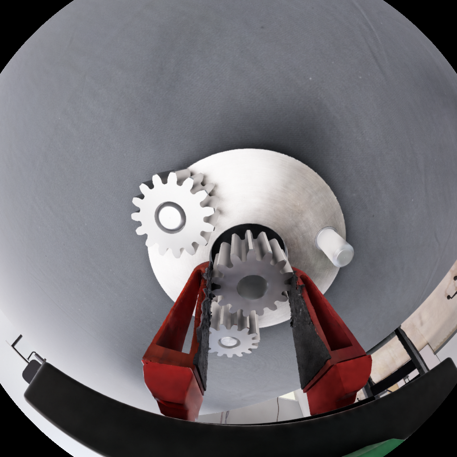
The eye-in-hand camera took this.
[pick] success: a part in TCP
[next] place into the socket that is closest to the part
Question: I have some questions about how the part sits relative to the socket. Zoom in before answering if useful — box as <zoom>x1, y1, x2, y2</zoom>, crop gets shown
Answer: <zoom>150, 160, 310, 320</zoom>
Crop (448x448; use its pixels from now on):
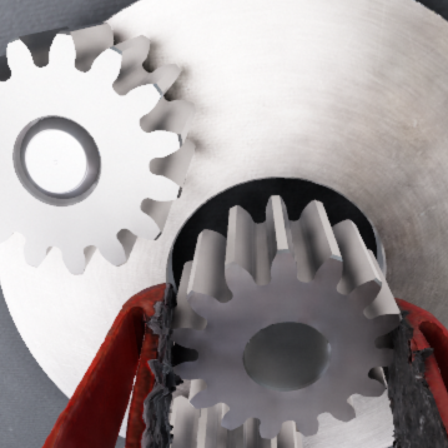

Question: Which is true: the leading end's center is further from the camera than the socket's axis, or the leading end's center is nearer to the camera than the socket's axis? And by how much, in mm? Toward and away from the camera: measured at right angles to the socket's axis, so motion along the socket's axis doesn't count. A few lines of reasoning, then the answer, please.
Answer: Leading end at (280, 286), socket at (276, 282)
Gap along the axis ≈ 6.6 mm
Pushed straight in, it lands at (278, 271)
Its miss has a component of 10.2 px nearer to the camera
Scale that way ≈ 3.77 px/mm
Offset = 10.2 / 3.77 = 2.7 mm
Final answer: nearer, 2.7 mm

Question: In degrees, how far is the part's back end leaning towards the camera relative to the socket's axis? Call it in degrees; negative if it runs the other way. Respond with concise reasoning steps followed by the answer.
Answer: If it were straight, the part would be seen about 31° from end-on
It's seen about 30° from end-on
Its back end leans 31 - 30 = 1° nearer to the camera, so its leading end points further from the camera
Final answer: 1

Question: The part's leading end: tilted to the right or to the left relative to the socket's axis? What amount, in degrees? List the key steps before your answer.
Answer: Leading end at (280, 286)
20 mm back along its center line: (285, 340)
If it were straight, that would be at (285, 341)
The difference has a component of 0.2 px to the left
At about 5.42 px/mm, that's 0.2 / 5.42 = 0.0 mm
Its back end leans asin(0.0 / 20) = 0° that way
Final answer: 0°

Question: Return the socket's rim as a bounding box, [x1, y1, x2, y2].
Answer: [168, 179, 383, 365]

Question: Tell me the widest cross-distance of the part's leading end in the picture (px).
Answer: 193 px

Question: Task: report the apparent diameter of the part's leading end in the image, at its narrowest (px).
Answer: 167 px

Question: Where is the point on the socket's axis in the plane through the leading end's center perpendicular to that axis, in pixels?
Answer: (278, 297)
